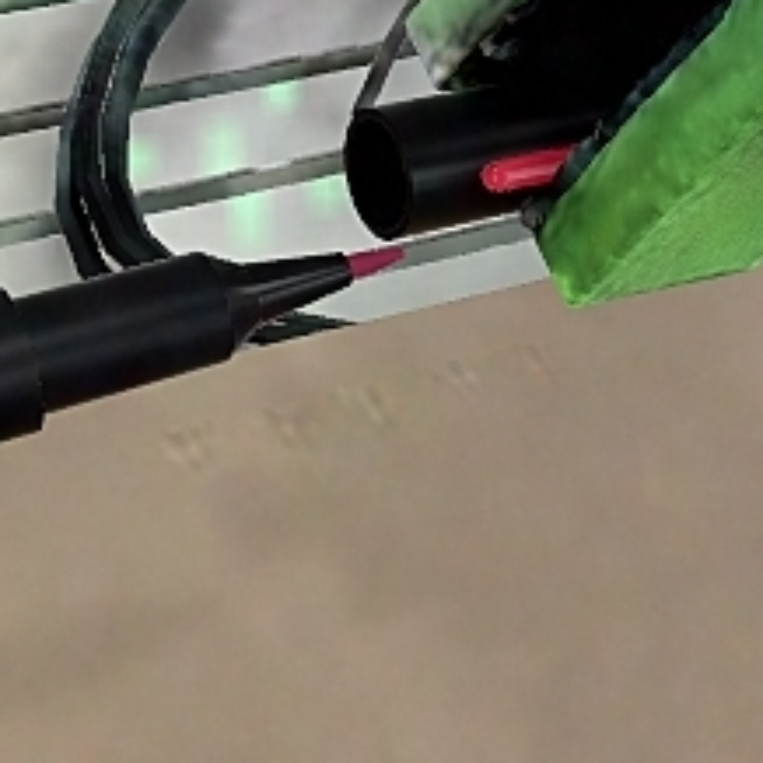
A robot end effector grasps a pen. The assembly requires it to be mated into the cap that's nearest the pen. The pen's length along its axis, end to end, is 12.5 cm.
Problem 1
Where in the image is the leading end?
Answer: x=404, y=252
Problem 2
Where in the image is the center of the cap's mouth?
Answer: x=376, y=174
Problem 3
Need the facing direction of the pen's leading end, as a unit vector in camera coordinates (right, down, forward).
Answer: [0.93, -0.26, 0.25]
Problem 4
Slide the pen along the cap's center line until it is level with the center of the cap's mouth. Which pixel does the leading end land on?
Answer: x=437, y=245
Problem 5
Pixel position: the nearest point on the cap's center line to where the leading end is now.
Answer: x=344, y=181
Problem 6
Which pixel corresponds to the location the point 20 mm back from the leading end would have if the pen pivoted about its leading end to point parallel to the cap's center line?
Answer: x=164, y=305
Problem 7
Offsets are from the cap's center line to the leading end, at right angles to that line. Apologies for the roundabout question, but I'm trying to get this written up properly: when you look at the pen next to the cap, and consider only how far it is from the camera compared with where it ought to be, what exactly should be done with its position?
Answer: Move it farther from the camera
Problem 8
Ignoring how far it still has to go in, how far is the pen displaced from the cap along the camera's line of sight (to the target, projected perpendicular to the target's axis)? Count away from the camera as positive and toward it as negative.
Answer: -7.2 mm
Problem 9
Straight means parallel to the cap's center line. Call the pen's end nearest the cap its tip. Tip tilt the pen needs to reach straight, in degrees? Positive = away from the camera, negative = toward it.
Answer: +5°
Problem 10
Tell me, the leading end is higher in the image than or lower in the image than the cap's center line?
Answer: lower
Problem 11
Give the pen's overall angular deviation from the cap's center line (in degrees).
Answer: 6
